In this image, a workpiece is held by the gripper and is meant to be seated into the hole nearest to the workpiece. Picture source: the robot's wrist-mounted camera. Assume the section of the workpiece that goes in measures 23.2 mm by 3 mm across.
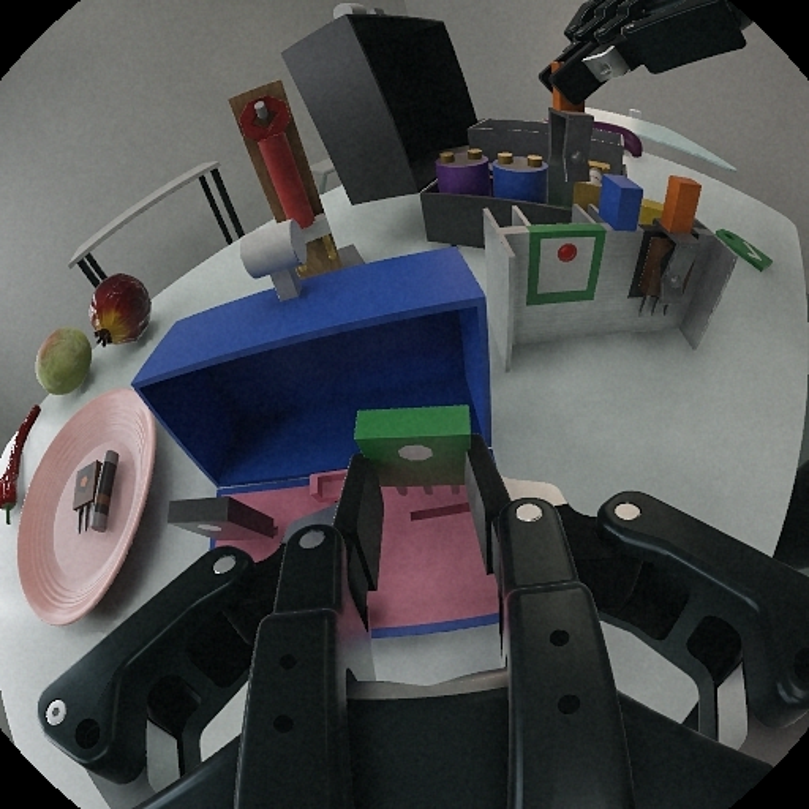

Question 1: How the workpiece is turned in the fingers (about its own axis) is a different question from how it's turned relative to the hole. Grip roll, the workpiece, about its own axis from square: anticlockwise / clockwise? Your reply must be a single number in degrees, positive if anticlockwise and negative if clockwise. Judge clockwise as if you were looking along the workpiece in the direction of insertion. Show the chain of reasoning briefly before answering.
Across its bottom, its midline runs from (402, 494) to (458, 493)
Square in the fingers, that would run from (402, 498) to (457, 490)
So it's rolled about 7° clockwise
So: -7
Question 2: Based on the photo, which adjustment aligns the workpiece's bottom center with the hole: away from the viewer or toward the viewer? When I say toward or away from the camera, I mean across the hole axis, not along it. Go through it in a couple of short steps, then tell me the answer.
Bottom at (430, 494), hole at (441, 511)
Gap along the axis ≈ 6.8 mm
Pushed straight in, it lands at (432, 500)
Its miss has a component of 13.4 px away from the viewer
Scale that way ≈ 2.3 px/mm
Offset = 13.4 / 2.3 = 5.8 mm
So: Toward
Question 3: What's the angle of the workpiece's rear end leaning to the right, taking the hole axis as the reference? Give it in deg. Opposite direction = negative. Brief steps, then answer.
Bottom at (430, 494)
50 mm back along its center line: (413, 429)
If it were straight, that would be at (409, 425)
The difference has a component of 3.0 px to the right
At about 3.73 px/mm, that's 3.0 / 3.73 = 0.8 mm
Its rear end leans asin(0.8 / 50) = 1° that way, so its bottom points to the left
So: 1
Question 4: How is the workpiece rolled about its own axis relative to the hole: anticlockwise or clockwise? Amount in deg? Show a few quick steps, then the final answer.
Across its bottom, its midline runs from (402, 494) to (458, 493)
Matched to the hole, that would run from (402, 498) to (457, 489)
So it's rolled about 8° clockwise
So: 8° clockwise
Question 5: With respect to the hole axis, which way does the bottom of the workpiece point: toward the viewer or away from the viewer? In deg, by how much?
2° away
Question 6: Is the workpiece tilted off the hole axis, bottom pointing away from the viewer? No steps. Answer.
Yes
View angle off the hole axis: 19°
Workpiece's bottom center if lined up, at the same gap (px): (439, 506)
